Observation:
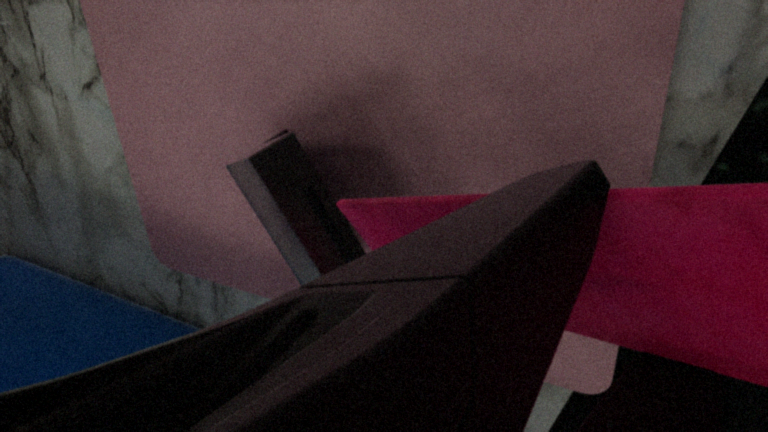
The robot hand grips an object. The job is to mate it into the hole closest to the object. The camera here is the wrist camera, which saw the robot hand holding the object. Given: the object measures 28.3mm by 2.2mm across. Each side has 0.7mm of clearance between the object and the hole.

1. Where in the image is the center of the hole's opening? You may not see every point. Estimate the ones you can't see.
(332, 230)
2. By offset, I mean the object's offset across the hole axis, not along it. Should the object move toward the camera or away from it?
toward
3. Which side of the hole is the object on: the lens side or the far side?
the far side
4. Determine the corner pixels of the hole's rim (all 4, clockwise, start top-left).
(301, 190), (311, 184), (361, 267), (352, 274)
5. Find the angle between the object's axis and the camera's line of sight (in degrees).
22
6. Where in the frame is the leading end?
(370, 242)
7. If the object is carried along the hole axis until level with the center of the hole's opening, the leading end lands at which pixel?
(340, 237)
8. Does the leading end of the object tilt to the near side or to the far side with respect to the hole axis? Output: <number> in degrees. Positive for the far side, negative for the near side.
0
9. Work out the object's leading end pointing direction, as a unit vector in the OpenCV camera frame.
[-0.39, -0.01, 0.92]
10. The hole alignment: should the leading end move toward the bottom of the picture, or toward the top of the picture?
Up
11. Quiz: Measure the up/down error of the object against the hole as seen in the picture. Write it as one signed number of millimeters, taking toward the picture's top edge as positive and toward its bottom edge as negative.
-2 mm
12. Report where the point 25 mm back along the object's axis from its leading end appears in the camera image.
(411, 248)
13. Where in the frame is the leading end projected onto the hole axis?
(360, 234)
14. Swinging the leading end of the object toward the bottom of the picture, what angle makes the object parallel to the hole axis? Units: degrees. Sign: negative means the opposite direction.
-1
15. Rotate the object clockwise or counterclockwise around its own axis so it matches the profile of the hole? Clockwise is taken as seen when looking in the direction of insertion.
Clockwise
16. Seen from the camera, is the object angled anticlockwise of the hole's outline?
Yes
